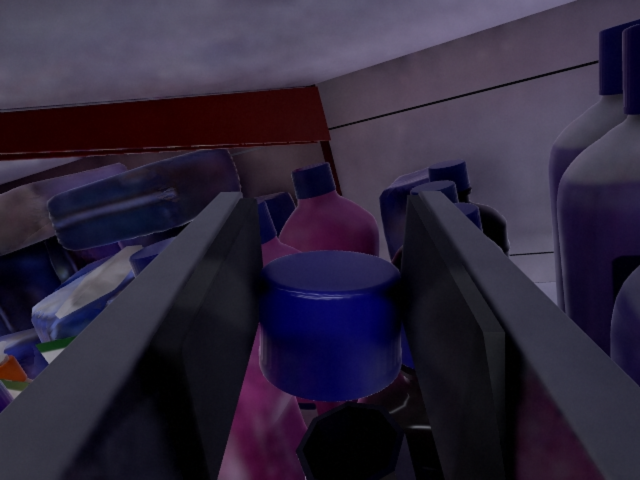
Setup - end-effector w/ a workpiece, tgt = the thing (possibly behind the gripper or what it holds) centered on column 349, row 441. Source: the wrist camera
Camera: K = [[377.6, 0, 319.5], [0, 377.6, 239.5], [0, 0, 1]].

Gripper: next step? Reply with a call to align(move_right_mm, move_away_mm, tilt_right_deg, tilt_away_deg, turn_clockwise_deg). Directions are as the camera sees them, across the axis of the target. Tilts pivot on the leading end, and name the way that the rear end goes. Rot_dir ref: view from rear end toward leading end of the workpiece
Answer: align(-1.1, -3.8, -15, -2, 0)
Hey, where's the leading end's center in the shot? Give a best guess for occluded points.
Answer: (329, 356)
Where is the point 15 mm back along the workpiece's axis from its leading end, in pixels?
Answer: (329, 287)
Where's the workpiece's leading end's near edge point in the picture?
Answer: (344, 402)
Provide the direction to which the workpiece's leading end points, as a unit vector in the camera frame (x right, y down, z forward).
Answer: [0.01, 0.97, 0.24]
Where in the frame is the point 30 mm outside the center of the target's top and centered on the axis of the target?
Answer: (312, 317)
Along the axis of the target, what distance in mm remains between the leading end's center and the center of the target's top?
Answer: 18 mm
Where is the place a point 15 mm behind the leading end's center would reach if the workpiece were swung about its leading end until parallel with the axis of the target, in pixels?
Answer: (310, 291)
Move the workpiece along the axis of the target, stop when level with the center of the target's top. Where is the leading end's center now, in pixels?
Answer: (350, 426)
